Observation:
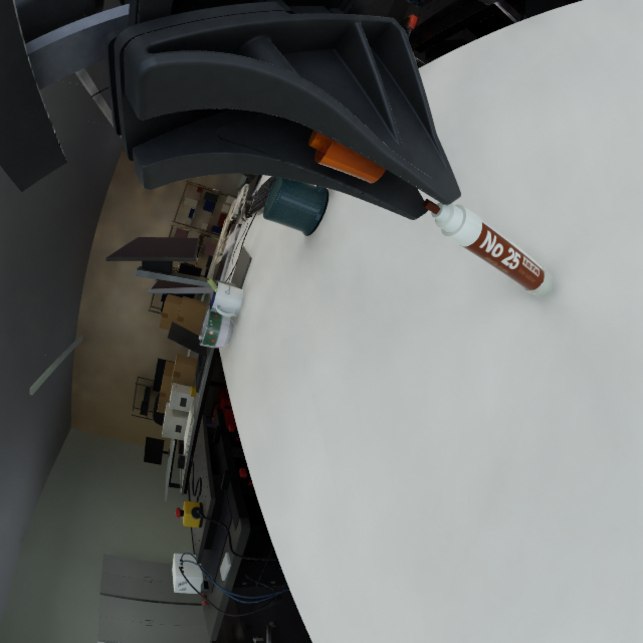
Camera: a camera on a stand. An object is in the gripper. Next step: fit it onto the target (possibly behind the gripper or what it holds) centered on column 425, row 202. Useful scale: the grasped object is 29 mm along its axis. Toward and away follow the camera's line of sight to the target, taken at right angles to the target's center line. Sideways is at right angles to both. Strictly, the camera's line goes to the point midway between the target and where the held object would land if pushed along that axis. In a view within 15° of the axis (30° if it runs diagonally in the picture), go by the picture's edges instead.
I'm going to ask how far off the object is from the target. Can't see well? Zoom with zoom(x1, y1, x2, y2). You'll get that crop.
zoom(290, 70, 490, 270)
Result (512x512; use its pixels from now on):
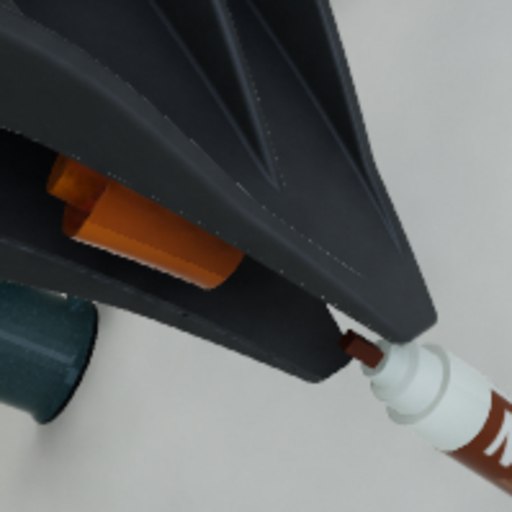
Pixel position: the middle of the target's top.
(346, 339)
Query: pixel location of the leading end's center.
(226, 246)
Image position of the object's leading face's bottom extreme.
(203, 288)
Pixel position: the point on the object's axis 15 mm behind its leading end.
(143, 203)
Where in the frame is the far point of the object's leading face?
(209, 237)
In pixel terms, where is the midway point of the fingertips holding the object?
(377, 352)
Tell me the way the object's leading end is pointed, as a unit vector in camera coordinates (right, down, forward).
[0.88, 0.24, 0.42]
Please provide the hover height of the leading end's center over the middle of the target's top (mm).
28 mm
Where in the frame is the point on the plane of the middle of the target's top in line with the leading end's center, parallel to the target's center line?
(359, 324)
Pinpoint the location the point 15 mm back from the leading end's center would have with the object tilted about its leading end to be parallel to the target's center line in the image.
(143, 203)
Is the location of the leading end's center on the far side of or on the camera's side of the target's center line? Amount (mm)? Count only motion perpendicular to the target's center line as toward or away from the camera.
Camera's side, 1 mm
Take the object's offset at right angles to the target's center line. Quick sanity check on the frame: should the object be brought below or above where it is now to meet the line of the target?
Below
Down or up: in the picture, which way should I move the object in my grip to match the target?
down
